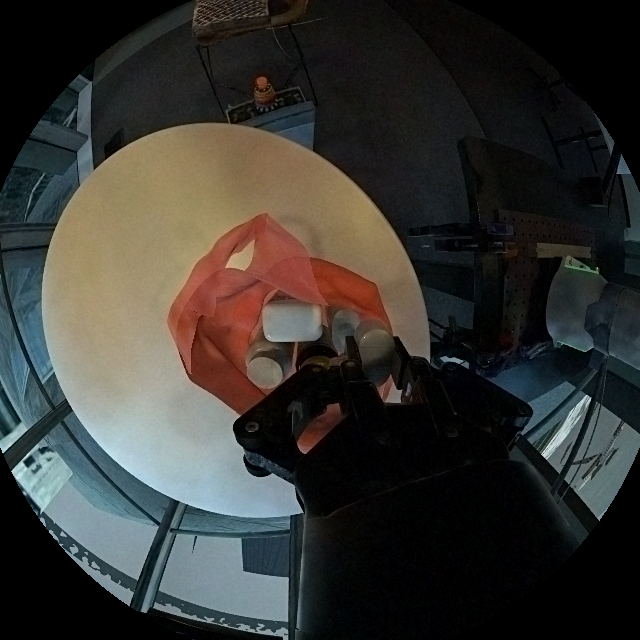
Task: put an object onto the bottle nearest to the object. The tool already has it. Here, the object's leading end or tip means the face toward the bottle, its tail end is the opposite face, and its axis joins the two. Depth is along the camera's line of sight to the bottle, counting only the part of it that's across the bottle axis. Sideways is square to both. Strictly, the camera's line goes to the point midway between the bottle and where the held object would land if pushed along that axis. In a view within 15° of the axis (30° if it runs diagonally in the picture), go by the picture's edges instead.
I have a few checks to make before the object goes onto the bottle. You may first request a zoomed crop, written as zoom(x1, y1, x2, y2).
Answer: zoom(280, 280, 390, 390)
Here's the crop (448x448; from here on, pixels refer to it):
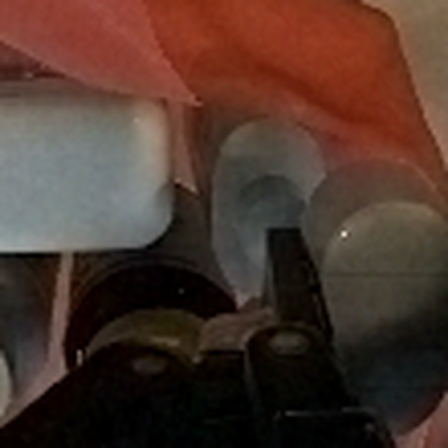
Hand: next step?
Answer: Tilt the object's tail end 5° right, pivoting on its leading end. Move the object 12 mm left and 3 mm away from the camera. Then slide it straight on.
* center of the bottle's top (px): (280, 232)
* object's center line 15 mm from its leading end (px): (381, 316)
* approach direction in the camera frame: [-0.05, -0.30, 0.95]
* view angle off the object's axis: 29°
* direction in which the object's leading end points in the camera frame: [0.03, -0.34, 0.94]
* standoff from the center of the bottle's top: 42 mm
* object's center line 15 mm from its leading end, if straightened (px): (388, 311)
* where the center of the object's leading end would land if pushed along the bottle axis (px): (320, 198)
